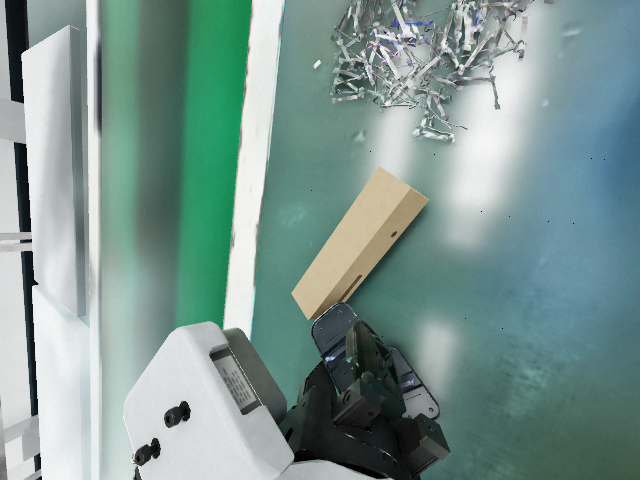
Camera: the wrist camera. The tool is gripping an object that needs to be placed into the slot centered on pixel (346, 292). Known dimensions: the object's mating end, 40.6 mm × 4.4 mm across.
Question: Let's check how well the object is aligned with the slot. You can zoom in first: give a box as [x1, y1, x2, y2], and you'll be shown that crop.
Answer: [250, 230, 390, 370]
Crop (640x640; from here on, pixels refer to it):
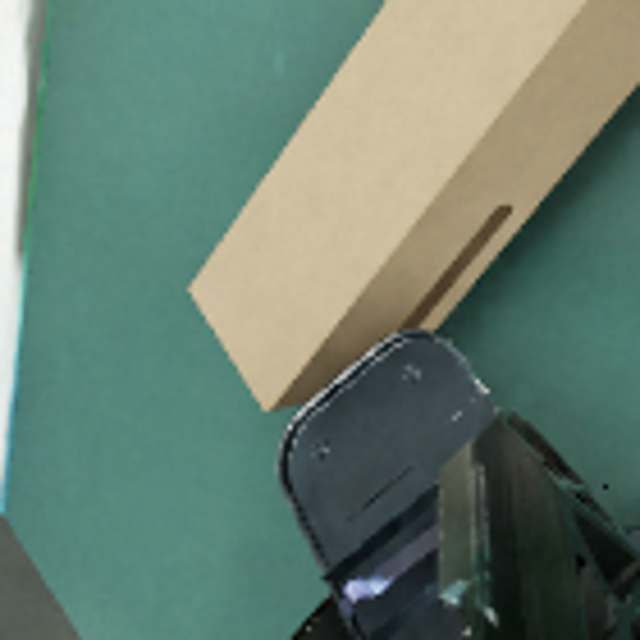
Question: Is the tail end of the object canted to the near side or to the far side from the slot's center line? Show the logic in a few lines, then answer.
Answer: If it were straight, the object would be seen about 69° from end-on
It's seen about 60° from end-on
Its tail end leans 69 - 60 = 9° to the near side, so its leading end points to the far side
Final answer: near side
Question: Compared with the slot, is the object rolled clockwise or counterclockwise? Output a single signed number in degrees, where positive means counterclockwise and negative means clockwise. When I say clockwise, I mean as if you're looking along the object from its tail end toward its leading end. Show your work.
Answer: Across its leading end, its midline runs from (285, 428) to (405, 326)
Matched to the slot, that would run from (306, 432) to (386, 320)
So it's rolled about 24° clockwise
Final answer: -24
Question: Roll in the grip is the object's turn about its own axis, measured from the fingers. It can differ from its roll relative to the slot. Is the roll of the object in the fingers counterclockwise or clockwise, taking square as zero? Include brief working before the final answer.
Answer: Across its leading end, its midline runs from (285, 428) to (405, 326)
Square in the fingers, that would run from (298, 431) to (394, 321)
So it's rolled about 15° clockwise
Final answer: clockwise
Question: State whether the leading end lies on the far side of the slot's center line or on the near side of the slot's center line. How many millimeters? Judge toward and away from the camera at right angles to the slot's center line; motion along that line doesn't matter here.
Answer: Unclear from this view: somewhere between 0.0 mm and 10.0 mm to the far side. I'd look again from closer, or from another side.
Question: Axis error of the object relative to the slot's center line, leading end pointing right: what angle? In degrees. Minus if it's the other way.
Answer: 3
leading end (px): (345, 377)
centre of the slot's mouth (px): (442, 286)
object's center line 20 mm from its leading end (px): (397, 466)
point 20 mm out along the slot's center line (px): (509, 371)
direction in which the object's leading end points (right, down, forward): [-0.44, -0.56, 0.70]
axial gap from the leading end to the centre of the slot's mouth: 1.8 mm
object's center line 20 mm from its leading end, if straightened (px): (407, 467)
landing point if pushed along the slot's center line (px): (340, 369)
